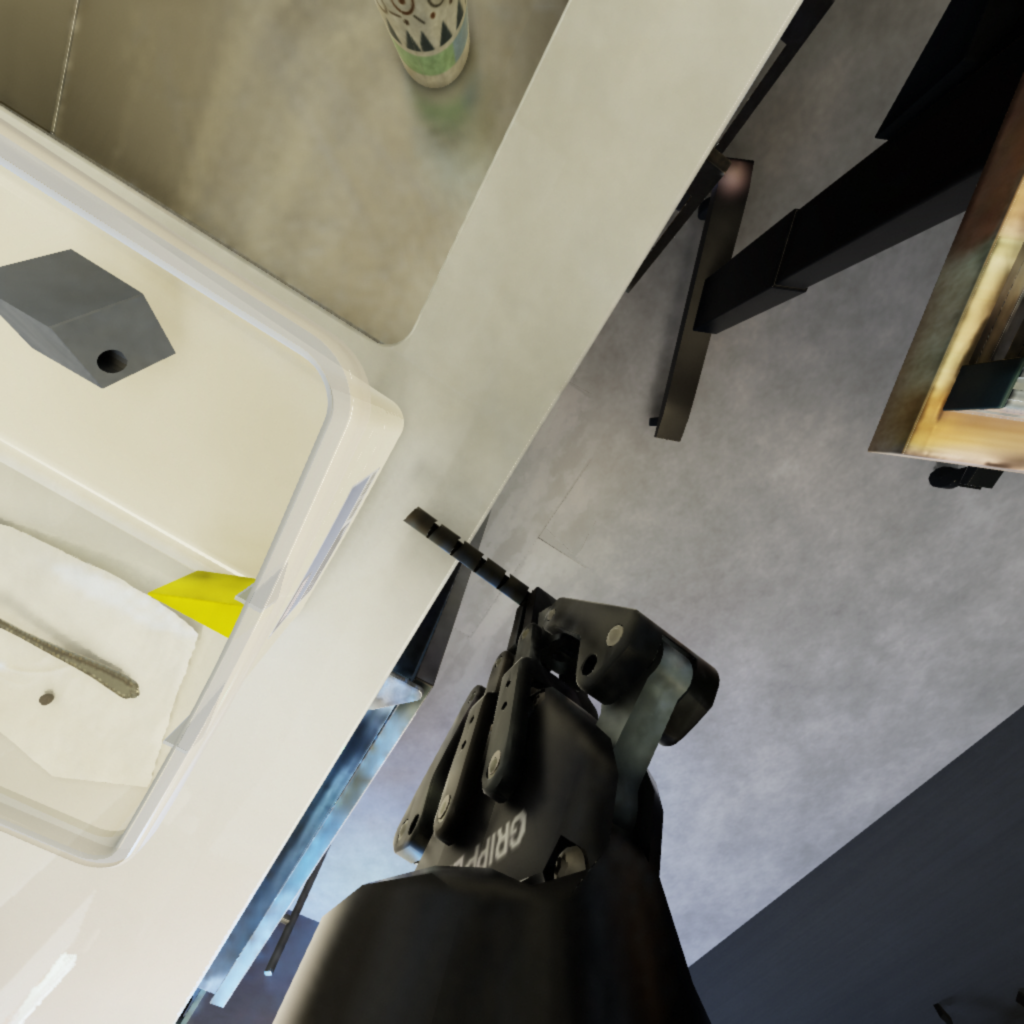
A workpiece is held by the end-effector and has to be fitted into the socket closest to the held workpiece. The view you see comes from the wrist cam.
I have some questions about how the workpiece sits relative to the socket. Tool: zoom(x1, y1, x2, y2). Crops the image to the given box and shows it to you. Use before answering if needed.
zoom(0, 160, 590, 750)
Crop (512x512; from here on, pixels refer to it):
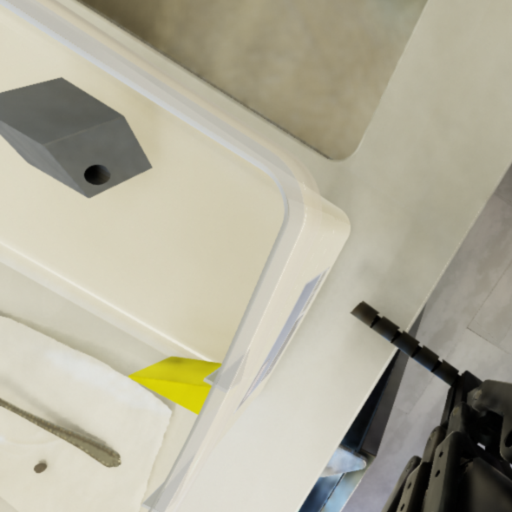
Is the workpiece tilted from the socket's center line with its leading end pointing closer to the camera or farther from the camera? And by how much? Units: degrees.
Farther, 1.2°
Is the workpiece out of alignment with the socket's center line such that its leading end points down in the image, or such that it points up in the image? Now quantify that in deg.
Up, 5.1°
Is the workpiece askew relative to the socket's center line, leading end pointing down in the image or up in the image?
Up
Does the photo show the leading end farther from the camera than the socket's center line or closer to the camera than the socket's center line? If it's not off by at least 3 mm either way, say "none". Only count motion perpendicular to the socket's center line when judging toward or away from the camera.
Farther
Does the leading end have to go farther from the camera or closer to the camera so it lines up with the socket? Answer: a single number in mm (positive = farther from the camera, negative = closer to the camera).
-4.7
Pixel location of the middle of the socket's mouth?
(97, 175)
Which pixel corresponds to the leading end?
(355, 306)
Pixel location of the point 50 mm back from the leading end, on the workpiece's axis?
(421, 354)
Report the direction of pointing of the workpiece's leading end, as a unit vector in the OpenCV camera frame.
[-0.80, -0.60, -0.07]
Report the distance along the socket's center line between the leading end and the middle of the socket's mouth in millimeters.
148.0 mm
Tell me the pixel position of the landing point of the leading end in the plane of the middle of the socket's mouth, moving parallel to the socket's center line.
(120, 164)
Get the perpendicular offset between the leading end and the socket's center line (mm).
11.8 mm
